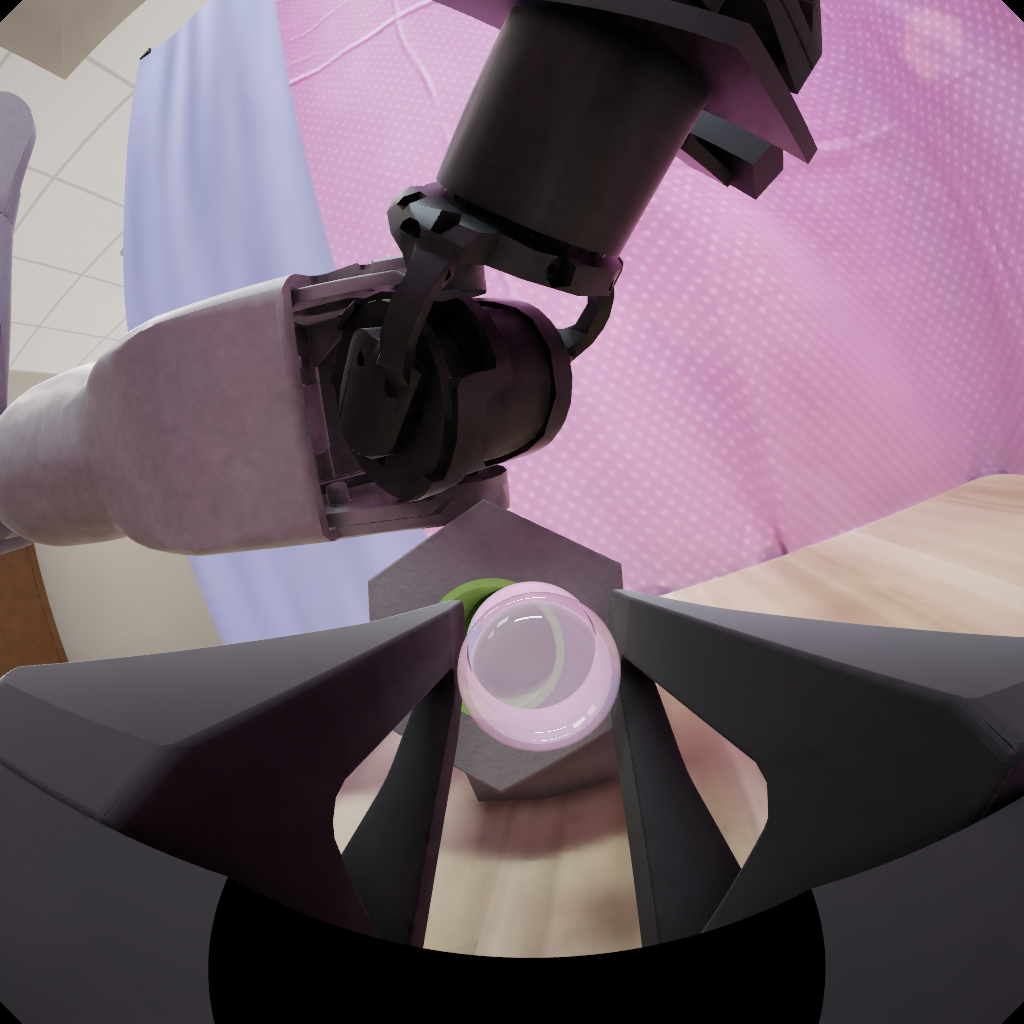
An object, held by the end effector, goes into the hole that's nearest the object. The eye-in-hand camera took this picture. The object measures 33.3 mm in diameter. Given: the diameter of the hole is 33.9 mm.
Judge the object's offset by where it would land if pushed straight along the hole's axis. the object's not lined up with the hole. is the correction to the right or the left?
to the left
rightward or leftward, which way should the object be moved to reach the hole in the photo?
leftward
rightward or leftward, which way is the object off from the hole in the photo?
rightward
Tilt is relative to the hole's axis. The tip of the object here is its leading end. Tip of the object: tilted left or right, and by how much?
Left by 8°
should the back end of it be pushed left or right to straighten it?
left
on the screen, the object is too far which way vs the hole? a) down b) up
b
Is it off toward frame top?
Yes
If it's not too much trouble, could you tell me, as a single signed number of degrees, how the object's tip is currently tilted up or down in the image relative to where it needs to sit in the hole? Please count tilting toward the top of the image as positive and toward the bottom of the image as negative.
-2°
